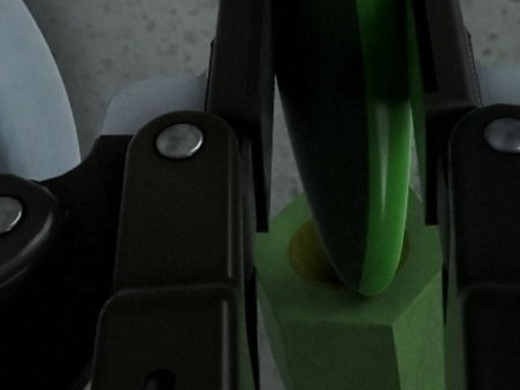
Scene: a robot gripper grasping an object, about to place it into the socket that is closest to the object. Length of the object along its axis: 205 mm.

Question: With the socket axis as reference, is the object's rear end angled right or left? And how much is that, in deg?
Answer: 0.9° right
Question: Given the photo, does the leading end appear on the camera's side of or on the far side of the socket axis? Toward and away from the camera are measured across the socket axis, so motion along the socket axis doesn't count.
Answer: camera's side
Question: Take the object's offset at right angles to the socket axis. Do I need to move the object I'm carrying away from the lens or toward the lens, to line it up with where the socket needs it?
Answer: I need to move it away from the lens.
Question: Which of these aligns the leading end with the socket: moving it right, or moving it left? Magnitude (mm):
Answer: 2.8 mm left
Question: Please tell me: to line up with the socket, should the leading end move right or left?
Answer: left
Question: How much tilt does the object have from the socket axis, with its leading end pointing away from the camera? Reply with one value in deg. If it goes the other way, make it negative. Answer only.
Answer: -7.6
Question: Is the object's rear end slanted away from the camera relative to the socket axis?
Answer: yes
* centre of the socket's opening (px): (348, 247)
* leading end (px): (370, 288)
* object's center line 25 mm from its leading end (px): (354, 165)
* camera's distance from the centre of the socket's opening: 17.2 cm
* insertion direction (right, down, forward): [0.16, 0.81, 0.56]
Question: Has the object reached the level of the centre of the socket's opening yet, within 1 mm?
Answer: yes
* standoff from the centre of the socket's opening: 0.5 mm
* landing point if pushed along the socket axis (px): (371, 290)
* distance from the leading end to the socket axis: 10.9 mm
